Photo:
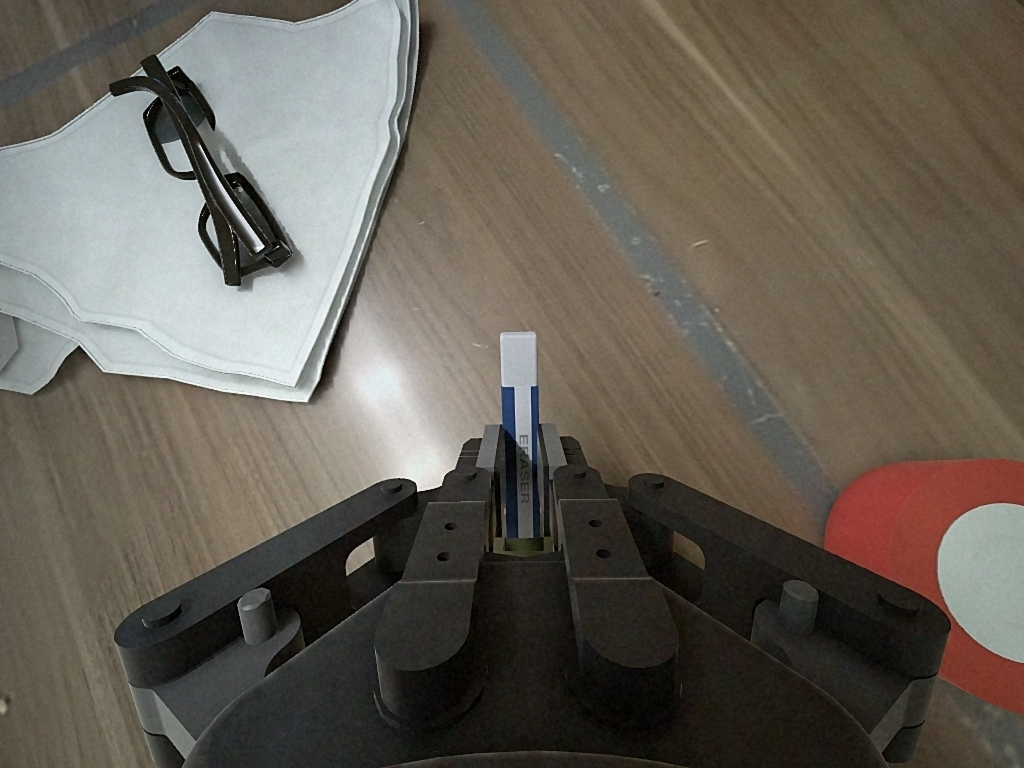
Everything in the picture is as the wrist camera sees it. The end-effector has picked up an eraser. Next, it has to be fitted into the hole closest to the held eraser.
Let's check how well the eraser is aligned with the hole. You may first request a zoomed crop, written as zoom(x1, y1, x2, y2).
zoom(410, 430, 610, 630)
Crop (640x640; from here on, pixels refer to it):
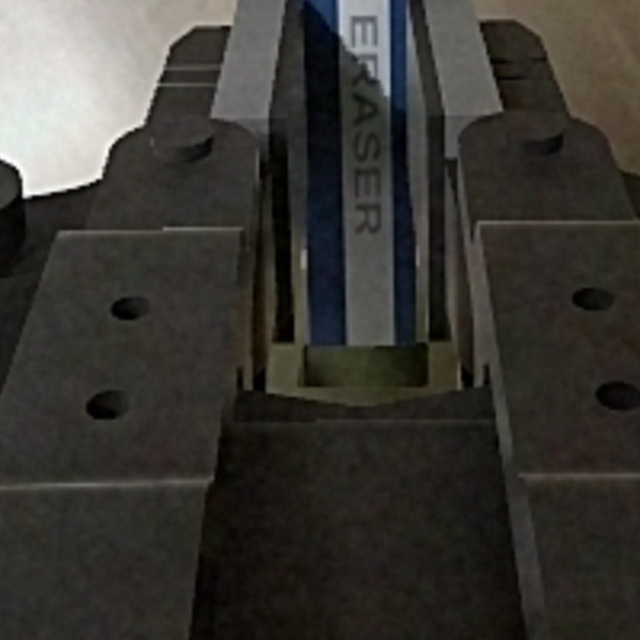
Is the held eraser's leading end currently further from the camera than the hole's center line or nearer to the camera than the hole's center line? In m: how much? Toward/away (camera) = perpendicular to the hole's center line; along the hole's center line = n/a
0.0048 m nearer
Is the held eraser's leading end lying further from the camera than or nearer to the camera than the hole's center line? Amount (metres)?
0.0048 m nearer
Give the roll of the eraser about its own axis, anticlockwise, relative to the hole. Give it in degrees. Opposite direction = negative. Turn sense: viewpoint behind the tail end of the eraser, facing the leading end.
3.5
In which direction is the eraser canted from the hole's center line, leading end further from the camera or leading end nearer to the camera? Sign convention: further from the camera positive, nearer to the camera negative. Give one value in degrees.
6.8
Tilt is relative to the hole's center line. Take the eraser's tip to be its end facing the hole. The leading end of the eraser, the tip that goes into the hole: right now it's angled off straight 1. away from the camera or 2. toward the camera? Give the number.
1
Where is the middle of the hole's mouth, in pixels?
x=363, y=364
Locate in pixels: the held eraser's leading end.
x=362, y=329
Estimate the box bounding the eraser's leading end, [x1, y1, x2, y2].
[308, 309, 417, 349]
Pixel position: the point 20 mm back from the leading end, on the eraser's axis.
x=358, y=174
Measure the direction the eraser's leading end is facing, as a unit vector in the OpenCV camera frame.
[0.03, 0.96, 0.27]
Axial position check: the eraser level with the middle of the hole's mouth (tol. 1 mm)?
No
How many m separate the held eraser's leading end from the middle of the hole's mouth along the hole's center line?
0.0070 m
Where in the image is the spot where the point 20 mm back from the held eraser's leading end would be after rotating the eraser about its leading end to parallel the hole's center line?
x=355, y=165
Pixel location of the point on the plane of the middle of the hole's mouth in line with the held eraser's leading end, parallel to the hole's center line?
x=364, y=385
